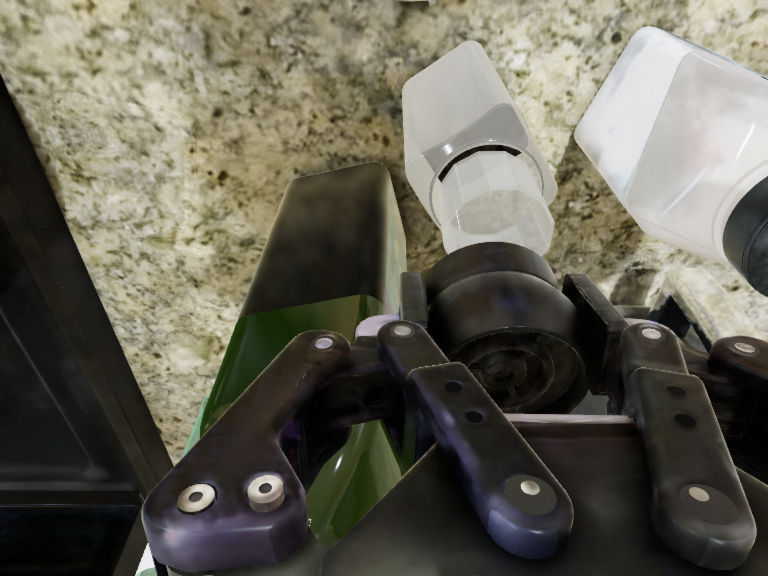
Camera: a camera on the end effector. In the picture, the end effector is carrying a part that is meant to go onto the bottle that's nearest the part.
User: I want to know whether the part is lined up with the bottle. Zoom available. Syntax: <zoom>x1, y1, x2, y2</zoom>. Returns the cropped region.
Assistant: <zoom>310, 100, 680, 470</zoom>
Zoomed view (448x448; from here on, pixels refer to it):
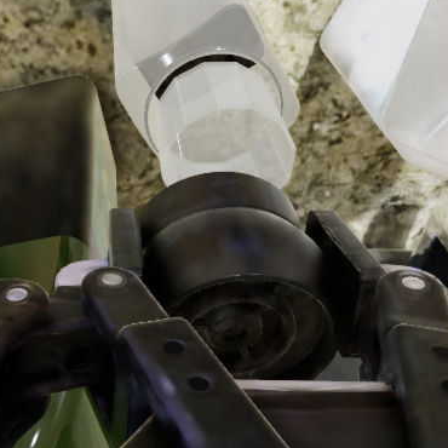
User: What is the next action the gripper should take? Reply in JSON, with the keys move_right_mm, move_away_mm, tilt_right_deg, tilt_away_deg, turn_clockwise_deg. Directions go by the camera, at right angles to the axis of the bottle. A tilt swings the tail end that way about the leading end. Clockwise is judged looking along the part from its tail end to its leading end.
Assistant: {"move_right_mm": 9.9, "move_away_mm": -4.7, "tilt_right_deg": 0, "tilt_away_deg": -2, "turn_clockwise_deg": 0}
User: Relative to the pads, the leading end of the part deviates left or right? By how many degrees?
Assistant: 1° left
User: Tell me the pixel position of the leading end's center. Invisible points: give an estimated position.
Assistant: x=212, y=240
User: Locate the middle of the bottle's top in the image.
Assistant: x=228, y=164
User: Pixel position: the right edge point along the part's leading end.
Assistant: x=297, y=219
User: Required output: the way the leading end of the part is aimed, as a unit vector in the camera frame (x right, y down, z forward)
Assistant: [0.00, -0.63, 0.78]
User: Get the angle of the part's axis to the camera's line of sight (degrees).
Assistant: 41
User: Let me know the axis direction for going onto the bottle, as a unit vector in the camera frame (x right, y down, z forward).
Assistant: [0.02, -0.60, 0.80]
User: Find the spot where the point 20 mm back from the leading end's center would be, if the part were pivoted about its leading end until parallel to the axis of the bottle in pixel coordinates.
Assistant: x=223, y=288
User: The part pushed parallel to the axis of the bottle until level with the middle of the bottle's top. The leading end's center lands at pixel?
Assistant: x=200, y=184
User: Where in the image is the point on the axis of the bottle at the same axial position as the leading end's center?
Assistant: x=244, y=218
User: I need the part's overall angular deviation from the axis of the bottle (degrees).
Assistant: 2
